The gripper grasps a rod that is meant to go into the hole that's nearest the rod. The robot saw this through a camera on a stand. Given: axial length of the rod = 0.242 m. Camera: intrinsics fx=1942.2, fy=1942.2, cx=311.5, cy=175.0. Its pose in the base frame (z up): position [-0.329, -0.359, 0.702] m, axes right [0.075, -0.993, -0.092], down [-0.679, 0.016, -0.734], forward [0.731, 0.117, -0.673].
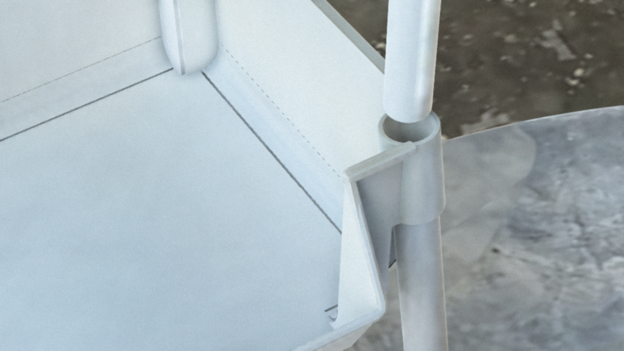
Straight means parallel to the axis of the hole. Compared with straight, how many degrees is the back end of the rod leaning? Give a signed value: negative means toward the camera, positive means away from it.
-6°
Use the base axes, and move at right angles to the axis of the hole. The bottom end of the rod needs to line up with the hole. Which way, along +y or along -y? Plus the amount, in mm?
0.4 mm -y
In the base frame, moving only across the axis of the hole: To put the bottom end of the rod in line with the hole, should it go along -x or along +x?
-x
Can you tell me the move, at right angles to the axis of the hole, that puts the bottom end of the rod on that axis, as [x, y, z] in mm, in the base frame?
[-4.6, -0.4, 0.0]
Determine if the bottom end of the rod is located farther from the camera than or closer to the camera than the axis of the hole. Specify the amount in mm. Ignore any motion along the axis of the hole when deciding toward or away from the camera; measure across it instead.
4.6 mm farther
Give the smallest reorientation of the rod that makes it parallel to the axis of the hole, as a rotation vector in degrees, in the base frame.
[-6, 6, 0]
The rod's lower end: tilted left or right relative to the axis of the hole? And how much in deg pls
6° left
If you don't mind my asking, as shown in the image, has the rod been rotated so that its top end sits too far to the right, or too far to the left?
Its top end sits 6° too far to the right.
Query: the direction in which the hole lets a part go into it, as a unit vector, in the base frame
[0.00, 0.00, -1.00]
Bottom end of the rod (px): (407, 105)
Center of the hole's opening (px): (408, 125)
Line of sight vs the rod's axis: 43°
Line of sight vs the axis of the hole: 49°
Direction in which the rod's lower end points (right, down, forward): [-0.01, 0.66, 0.75]
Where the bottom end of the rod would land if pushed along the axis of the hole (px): (408, 114)
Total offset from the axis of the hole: 4.6 mm
